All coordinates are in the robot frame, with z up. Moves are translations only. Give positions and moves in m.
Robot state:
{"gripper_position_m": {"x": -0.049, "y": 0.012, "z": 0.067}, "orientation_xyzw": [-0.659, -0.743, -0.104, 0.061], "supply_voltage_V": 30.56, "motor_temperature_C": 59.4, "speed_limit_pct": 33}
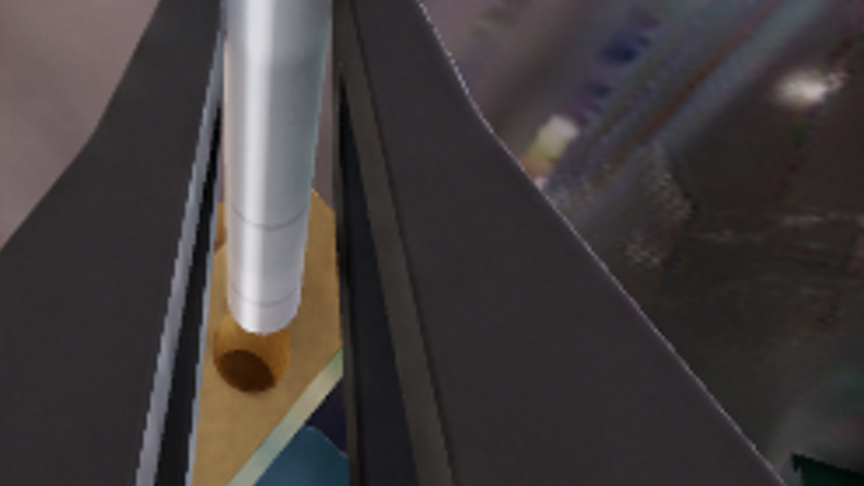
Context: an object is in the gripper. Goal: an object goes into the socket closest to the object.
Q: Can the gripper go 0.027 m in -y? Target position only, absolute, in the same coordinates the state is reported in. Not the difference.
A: {"x": -0.049, "y": -0.015, "z": 0.067}
